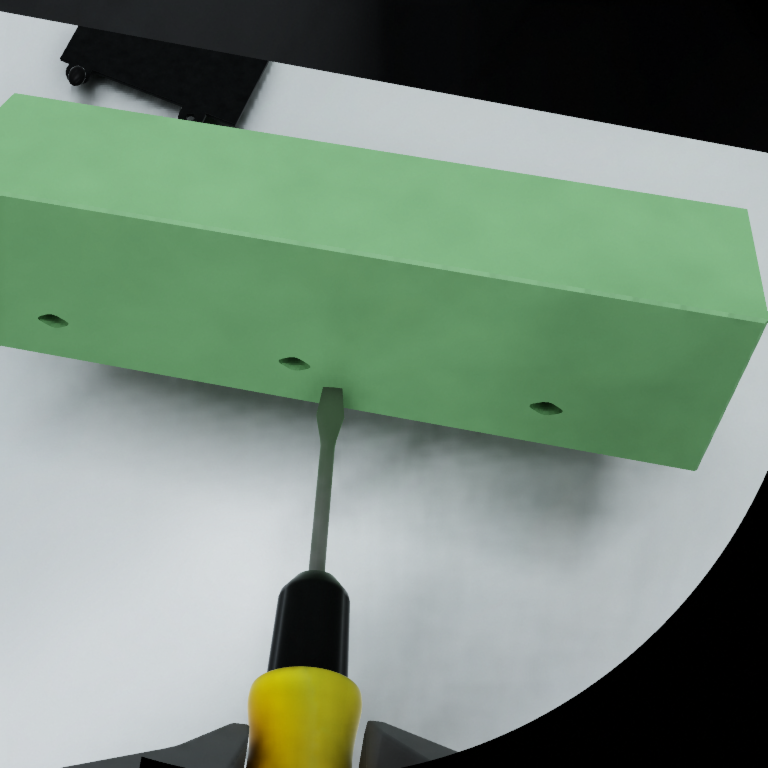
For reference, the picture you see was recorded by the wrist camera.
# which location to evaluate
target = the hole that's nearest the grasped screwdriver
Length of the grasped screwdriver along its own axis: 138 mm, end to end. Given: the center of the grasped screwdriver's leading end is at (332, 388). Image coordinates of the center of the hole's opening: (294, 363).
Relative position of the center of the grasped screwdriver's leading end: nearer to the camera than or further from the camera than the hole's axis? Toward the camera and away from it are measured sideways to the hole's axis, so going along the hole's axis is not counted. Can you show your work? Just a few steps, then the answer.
Leading end at (332, 388), hole at (294, 363)
Gap along the axis ≈ 1.9 mm
Pushed straight in, it lands at (334, 381)
Its miss has a component of 3.9 px further from the camera
Scale that way ≈ 3.45 px/mm
Offset = 3.9 / 3.45 = 1.1 mm
Final answer: further
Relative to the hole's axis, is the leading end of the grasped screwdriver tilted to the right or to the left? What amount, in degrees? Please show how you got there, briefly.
Leading end at (332, 388)
50 mm back along its center line: (314, 602)
If it were straight, that would be at (267, 594)
The difference has a component of 46.9 px to the right
At about 6.04 px/mm, that's 46.9 / 6.04 = 7.8 mm
Its back end leans asin(7.8 / 50) = 9° that way, so its leading end points to the left
Final answer: 9° left
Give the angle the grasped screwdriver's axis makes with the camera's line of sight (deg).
46
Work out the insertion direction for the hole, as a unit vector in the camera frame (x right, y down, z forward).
[0.18, -0.68, 0.71]
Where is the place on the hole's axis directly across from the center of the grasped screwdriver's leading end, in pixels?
(292, 369)
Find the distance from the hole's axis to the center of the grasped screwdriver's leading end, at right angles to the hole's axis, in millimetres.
9.0
